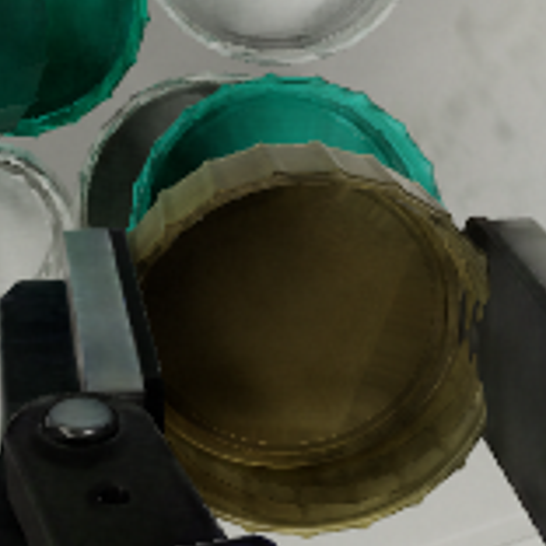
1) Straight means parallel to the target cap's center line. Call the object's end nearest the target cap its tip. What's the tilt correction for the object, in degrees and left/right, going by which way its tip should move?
7° right
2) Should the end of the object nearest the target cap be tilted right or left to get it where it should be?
right
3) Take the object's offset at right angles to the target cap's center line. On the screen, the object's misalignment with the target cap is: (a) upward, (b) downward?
(b) downward
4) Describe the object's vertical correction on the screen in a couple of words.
Move it up
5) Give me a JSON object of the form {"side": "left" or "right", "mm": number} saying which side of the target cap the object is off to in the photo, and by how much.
{"side": "left", "mm": 2.4}
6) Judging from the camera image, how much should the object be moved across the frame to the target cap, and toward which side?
2.4 mm toward the right
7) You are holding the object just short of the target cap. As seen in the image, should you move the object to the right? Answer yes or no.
Yes
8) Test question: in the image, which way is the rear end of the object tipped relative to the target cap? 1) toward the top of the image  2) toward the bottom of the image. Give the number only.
2
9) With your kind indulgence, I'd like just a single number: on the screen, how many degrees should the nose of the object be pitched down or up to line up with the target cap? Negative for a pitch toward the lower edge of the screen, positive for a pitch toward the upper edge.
-14°
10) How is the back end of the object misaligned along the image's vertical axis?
Tilted down
